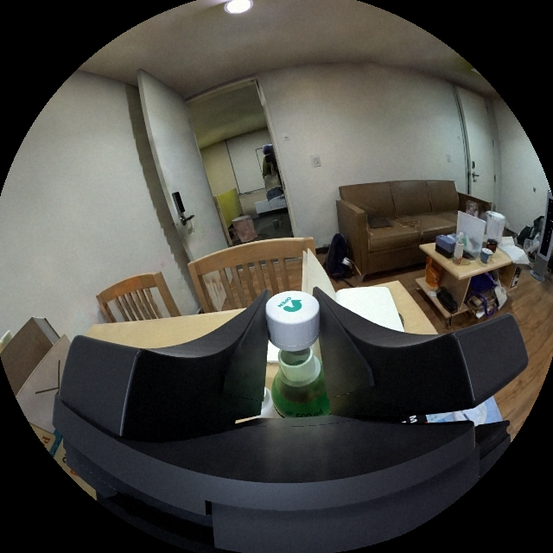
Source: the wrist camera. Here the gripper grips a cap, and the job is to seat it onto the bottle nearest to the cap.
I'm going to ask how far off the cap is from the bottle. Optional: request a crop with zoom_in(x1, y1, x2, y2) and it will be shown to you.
zoom_in(250, 280, 380, 410)
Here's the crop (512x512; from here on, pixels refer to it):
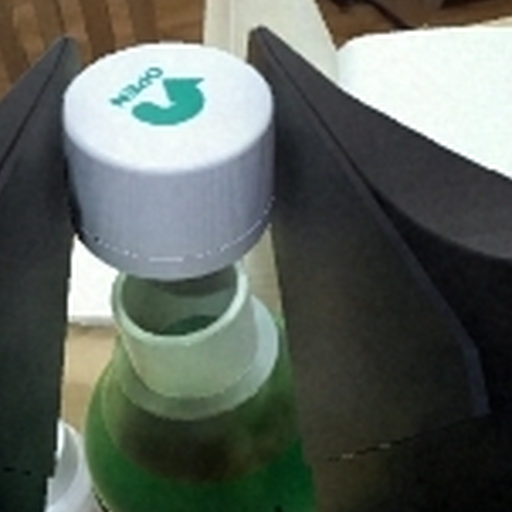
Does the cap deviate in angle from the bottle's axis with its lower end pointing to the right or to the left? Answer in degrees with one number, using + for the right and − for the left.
-9
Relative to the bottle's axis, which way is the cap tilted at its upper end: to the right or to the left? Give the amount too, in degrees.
9° right
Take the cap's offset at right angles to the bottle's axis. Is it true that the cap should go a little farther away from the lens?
Yes
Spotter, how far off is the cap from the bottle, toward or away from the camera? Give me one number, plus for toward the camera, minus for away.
+3.9 mm
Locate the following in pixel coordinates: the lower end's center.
(170, 204)
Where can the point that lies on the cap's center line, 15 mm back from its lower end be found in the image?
(168, 129)
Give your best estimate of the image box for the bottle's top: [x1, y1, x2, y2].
[108, 235, 248, 345]
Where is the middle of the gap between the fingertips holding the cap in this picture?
(157, 47)
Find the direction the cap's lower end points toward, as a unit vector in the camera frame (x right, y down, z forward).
[0.07, 0.88, 0.48]
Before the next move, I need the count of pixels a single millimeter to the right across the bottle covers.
5.6
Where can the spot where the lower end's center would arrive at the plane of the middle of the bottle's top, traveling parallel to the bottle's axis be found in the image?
(195, 300)
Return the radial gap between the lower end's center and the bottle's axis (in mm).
4.5
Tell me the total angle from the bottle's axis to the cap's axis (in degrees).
9
